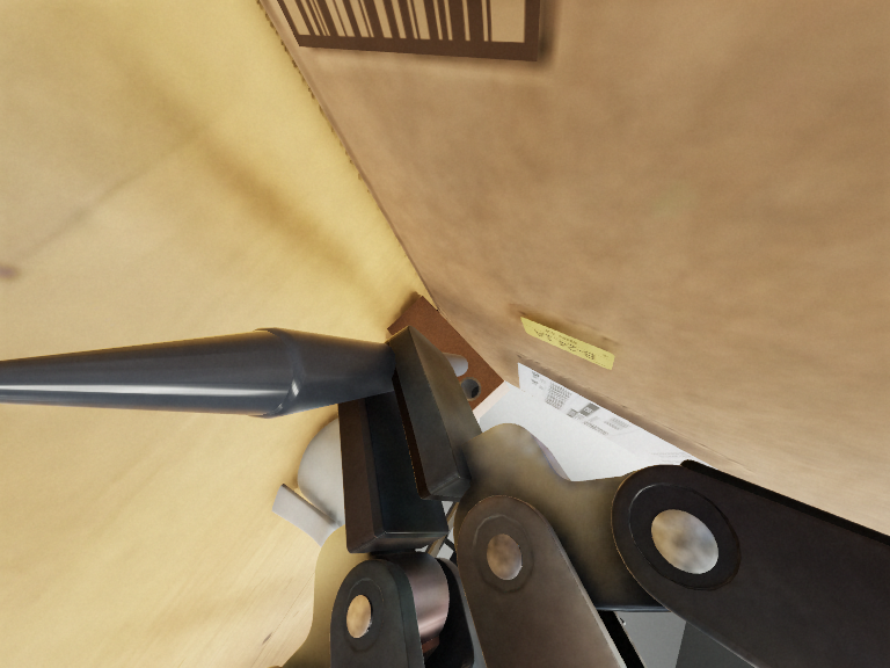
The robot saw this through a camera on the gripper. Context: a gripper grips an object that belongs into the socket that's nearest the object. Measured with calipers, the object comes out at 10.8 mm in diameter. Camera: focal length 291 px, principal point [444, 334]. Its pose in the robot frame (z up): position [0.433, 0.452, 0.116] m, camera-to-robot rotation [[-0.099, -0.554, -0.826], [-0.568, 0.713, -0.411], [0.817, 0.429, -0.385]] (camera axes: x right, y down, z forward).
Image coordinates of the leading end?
[458, 365]

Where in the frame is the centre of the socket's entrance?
[469, 388]

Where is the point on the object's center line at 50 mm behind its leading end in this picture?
[431, 366]

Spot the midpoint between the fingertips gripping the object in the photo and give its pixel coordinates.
[397, 365]

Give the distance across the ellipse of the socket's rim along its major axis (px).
20 px

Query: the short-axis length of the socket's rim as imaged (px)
19 px

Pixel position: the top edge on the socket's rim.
[469, 378]

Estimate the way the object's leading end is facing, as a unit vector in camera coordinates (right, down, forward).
[0.23, 0.10, 0.97]

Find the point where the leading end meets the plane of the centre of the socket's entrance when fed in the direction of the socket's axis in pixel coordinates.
[470, 375]

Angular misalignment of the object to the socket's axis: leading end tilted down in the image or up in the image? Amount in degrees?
Up, 11.5°

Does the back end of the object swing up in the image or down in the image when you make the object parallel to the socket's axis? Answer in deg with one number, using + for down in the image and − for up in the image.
-11.5

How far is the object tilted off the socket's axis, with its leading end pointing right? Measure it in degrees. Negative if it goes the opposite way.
-2.3

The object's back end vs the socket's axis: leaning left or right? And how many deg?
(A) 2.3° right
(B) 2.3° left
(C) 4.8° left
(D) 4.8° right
A

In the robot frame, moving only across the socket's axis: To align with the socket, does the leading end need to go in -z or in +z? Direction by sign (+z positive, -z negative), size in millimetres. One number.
3.5

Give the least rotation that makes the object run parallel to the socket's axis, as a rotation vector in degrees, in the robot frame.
[-3, 8, -9]

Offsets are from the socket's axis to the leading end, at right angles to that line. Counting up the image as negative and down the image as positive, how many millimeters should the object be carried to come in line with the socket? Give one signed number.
+8.3 mm

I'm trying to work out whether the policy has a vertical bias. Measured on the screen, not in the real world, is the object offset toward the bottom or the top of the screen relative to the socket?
Top

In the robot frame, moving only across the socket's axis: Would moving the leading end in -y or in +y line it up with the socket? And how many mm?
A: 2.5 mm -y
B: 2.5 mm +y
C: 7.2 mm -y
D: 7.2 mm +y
D

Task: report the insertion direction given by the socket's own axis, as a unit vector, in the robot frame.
[-0.94, -0.33, 0.00]
